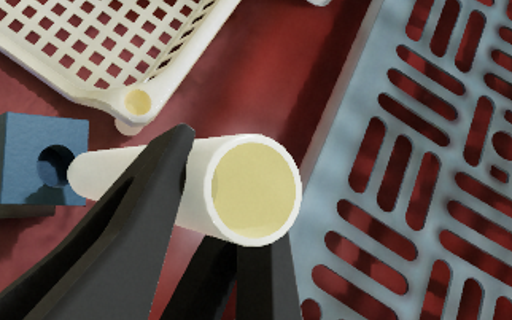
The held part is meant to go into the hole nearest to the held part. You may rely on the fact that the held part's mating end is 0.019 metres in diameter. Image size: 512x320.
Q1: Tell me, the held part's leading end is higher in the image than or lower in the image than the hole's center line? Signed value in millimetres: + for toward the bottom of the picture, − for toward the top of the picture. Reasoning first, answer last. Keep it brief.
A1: Leading end at [83, 174], hole at [57, 165]
Gap along the axis ≈ 24.3 mm
Pushed straight in, it lands at [63, 175]
Its miss has a component of 10.4 px toward the bottom of the picture
Scale that way ≈ 2.08 px/mm
Offset = 10.4 / 2.08 = 5.0 mm
So: 5.0
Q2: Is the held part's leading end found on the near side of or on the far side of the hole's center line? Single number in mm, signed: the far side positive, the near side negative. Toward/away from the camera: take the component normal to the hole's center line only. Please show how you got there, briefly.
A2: Leading end at [83, 174], hole at [57, 165]
Gap along the axis ≈ 24.3 mm
Pushed straight in, it lands at [63, 175]
Its miss has a component of 5.1 px to the far side
Scale that way ≈ 1.93 px/mm
Offset = 5.1 / 1.93 = 2.6 mm
So: 2.6
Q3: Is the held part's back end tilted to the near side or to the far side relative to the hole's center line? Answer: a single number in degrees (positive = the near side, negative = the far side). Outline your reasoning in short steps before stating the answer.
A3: If it were straight, the held part would be seen about 24° from end-on
It's seen about 12° from end-on
Its back end leans 24 - 12 = 12° to the near side, so its leading end points to the far side
So: 12
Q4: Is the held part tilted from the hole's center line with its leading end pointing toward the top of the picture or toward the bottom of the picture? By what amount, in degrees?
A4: Up, 2°
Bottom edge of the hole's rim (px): [59, 187]
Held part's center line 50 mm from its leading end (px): [113, 176]
